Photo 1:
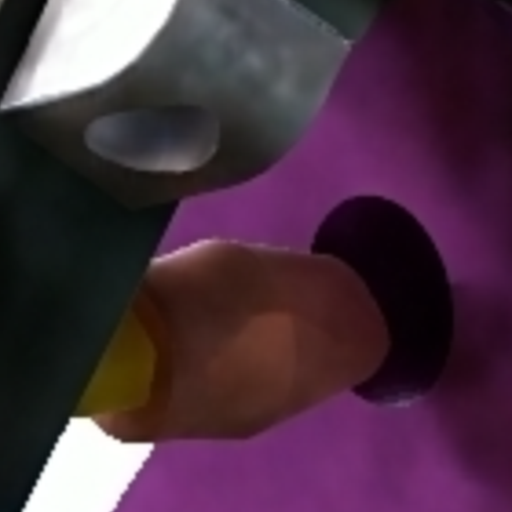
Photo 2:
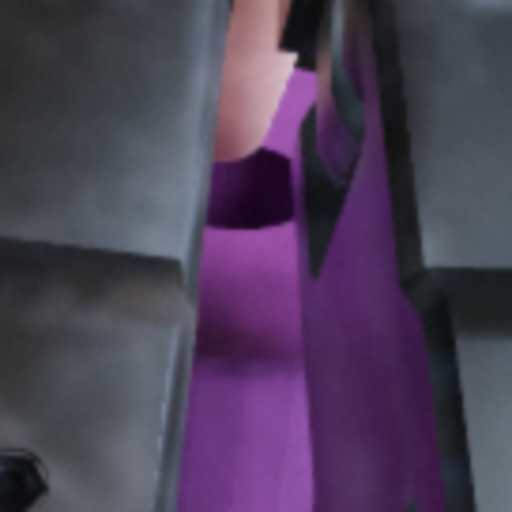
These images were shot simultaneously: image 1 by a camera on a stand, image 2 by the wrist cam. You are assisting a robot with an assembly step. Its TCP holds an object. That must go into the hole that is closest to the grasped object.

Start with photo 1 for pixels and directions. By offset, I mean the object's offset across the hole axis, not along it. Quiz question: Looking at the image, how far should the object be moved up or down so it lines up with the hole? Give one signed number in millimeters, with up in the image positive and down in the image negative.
+0.8 mm

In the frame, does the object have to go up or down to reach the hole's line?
It has to go up in the frame.

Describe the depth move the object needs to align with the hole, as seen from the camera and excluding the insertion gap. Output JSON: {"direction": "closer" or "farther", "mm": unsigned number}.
{"direction": "farther", "mm": 1.4}
